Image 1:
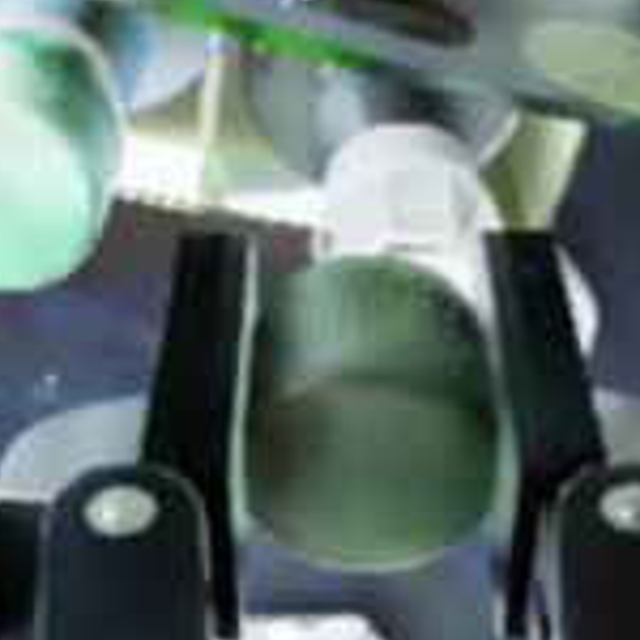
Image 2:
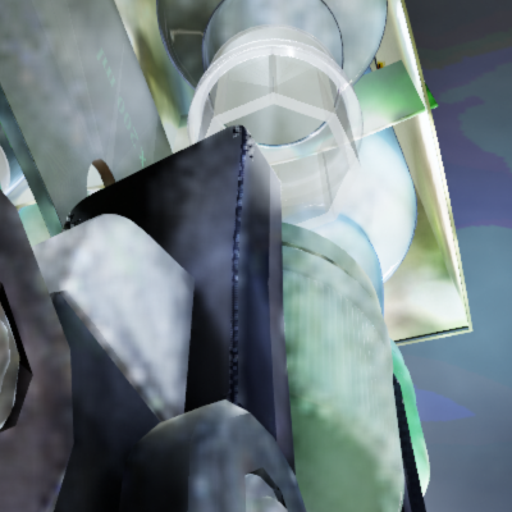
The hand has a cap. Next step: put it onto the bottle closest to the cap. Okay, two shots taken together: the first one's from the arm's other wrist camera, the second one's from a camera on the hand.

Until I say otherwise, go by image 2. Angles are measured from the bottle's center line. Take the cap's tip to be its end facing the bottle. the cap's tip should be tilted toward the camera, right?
no
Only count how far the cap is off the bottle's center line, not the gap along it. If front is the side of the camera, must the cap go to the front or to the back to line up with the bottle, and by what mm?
To the front, 7.8 mm.
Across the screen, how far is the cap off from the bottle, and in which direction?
2.0 mm to the left
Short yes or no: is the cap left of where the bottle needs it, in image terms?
Yes
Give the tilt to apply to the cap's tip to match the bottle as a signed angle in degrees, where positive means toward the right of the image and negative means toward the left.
-3.2°
